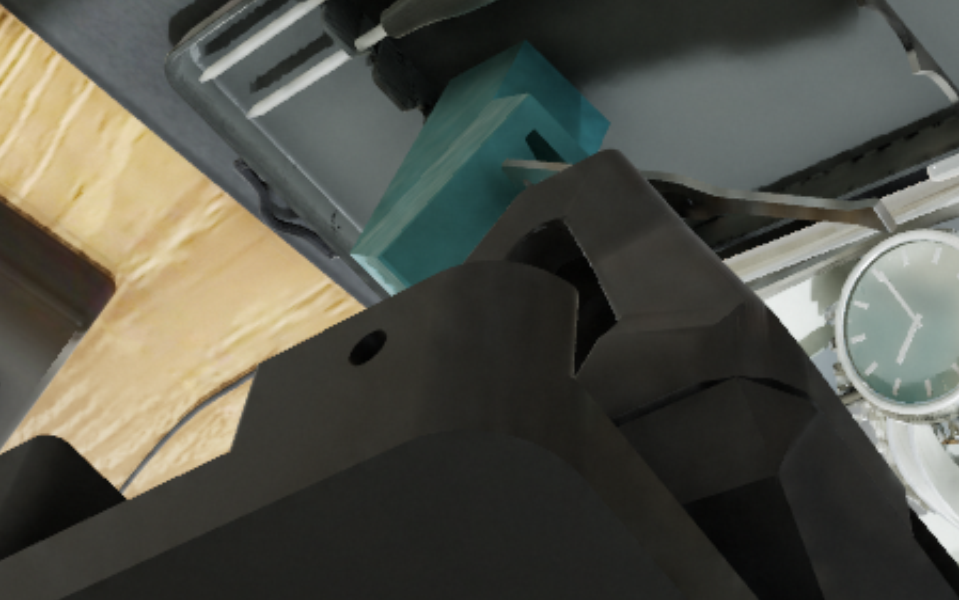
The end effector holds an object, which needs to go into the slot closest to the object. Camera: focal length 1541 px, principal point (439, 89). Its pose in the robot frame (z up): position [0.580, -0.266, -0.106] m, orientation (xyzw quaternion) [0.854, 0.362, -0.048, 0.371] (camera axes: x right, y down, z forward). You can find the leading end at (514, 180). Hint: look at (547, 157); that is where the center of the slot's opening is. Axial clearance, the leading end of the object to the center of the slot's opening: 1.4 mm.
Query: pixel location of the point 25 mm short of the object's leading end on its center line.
(633, 191)
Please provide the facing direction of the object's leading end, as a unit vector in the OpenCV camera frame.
[-0.52, -0.01, 0.85]
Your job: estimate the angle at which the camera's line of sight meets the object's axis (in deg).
34.5 degrees
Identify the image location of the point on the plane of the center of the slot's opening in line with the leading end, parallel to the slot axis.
(510, 180)
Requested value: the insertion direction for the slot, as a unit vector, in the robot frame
[0.00, -0.84, -0.54]
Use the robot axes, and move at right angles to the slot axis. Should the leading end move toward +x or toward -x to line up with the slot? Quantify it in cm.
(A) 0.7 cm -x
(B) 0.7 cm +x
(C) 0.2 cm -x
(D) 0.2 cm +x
D
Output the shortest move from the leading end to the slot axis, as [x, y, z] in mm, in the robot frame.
[2.2, 3.1, -4.8]
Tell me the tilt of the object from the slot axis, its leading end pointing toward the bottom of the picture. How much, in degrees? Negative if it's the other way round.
-4.6
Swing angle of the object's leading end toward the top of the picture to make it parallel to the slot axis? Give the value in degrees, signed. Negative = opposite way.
-4.6
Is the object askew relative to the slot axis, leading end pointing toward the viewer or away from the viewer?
toward
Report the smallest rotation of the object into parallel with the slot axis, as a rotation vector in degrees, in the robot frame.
[6, -7, 11]
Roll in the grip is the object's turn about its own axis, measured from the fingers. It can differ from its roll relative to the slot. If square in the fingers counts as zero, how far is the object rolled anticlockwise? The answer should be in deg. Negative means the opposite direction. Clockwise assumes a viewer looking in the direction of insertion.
0.5
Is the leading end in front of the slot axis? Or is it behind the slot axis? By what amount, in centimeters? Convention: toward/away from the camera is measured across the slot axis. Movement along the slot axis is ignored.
in front, 0.5 cm
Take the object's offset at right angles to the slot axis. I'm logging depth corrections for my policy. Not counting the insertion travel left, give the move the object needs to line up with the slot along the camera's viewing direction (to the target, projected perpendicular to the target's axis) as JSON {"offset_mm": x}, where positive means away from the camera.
{"offset_mm": 5}
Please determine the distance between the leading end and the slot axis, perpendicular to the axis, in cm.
0.6 cm
